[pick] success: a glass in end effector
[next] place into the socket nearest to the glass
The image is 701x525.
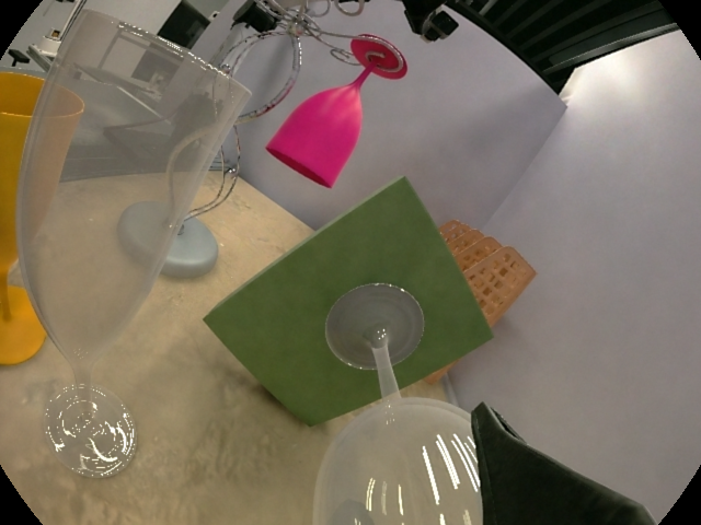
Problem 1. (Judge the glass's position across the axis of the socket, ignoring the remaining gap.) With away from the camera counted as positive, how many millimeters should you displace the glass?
4.0 mm
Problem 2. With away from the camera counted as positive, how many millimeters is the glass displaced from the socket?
-4.0 mm
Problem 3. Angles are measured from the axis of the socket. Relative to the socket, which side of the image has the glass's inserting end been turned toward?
Left
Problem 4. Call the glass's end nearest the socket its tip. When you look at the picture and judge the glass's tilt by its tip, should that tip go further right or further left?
The tip should go further right.
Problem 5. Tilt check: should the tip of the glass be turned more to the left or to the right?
right
